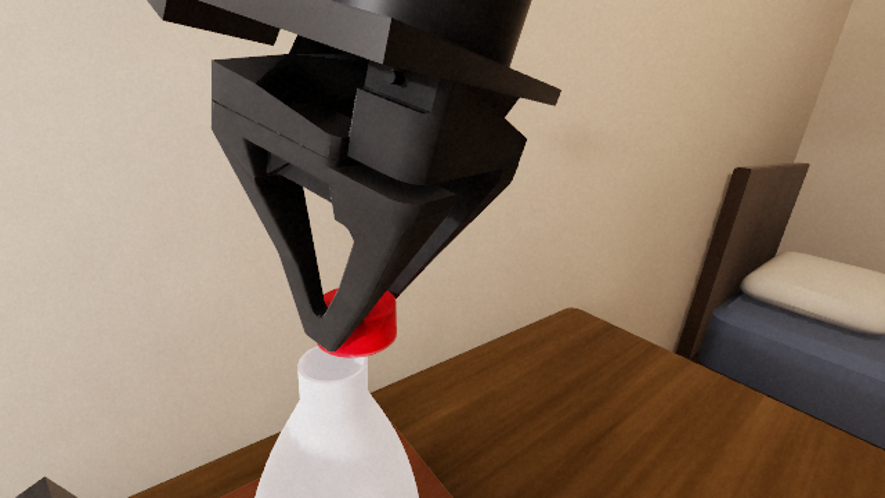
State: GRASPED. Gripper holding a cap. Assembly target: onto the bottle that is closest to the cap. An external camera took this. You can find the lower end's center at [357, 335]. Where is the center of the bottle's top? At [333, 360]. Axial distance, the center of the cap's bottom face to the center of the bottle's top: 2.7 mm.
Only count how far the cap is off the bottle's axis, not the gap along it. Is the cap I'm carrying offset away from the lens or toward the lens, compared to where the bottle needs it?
It's offset away from the lens.
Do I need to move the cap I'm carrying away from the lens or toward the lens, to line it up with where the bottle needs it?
I need to move it toward the lens.
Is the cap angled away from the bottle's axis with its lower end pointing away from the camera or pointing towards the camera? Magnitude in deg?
towards, 1°
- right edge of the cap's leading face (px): [396, 331]
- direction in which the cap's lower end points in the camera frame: [-0.04, 0.95, 0.32]
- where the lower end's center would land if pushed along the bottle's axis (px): [357, 341]
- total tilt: 1°
